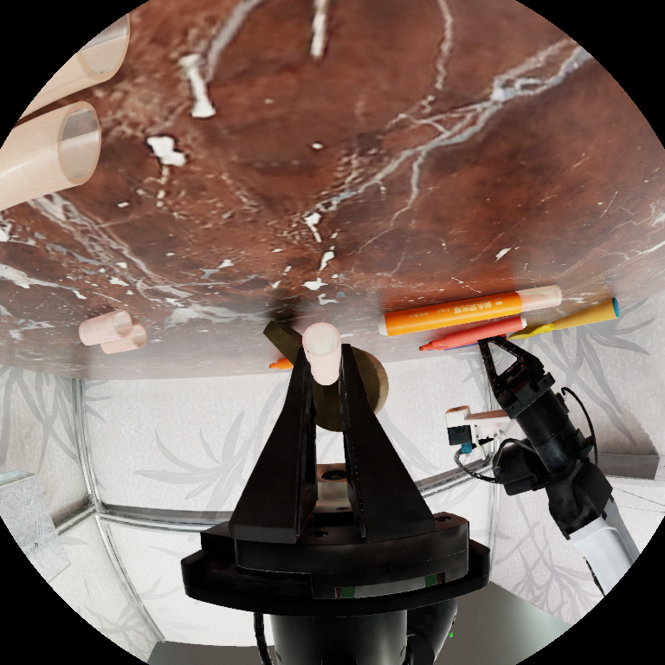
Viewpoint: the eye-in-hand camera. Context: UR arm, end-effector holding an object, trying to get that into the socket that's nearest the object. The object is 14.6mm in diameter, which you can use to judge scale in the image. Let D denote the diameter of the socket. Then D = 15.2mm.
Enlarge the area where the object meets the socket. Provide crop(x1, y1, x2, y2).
crop(230, 280, 370, 420)
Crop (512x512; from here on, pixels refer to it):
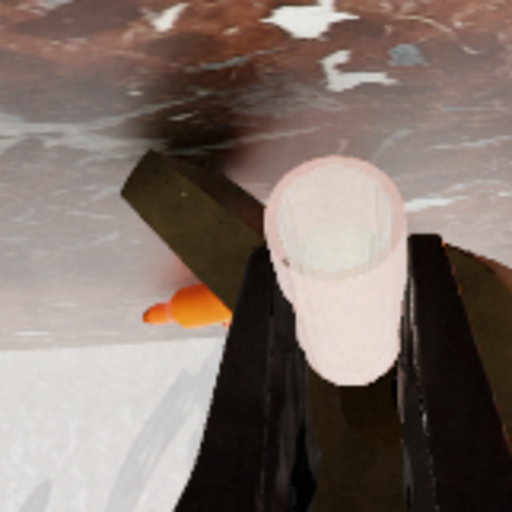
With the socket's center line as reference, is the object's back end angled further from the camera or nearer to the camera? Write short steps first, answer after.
Leading end at [351, 335]
30 mm back along its center line: [337, 240]
If it were straight, that would be at [241, 329]
The difference has a component of 85.4 px nearer to the camera
At about 8.49 px/mm, that's 85.4 / 8.49 = 10.1 mm
Its back end leans asin(10.1 / 30) = 20° that way, so its leading end points further from the camera
Final answer: nearer
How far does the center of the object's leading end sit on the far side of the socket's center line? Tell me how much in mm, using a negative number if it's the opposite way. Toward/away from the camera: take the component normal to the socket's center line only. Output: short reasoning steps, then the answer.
Leading end at [351, 335], socket at [389, 397]
Gap along the axis ≈ 9.3 mm
Pushed straight in, it lands at [376, 336]
Its miss has a component of 9.5 px further from the camera
Scale that way ≈ 6.56 px/mm
Offset = 9.5 / 6.56 = 1.4 mm
Final answer: 1.4
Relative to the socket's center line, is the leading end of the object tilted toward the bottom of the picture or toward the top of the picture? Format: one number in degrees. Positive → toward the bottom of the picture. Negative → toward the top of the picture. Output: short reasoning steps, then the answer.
Leading end at [351, 335]
30 mm back along its center line: [337, 240]
If it were straight, that would be at [241, 329]
The difference has a component of 85.1 px toward the top of the picture
At about 9.37 px/mm, that's 85.1 / 9.37 = 9.1 mm
Its back end leans asin(9.1 / 30) = 18° that way, so its leading end points toward the bottom of the picture
Final answer: 18
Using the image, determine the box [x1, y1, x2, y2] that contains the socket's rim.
[339, 344, 439, 450]
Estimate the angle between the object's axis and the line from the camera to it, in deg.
20 degrees
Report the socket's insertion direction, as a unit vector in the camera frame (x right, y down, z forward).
[0.37, 0.15, 0.92]
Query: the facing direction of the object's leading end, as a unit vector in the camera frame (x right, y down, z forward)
[0.03, 0.47, 0.88]
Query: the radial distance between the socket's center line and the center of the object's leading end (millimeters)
9.0 mm
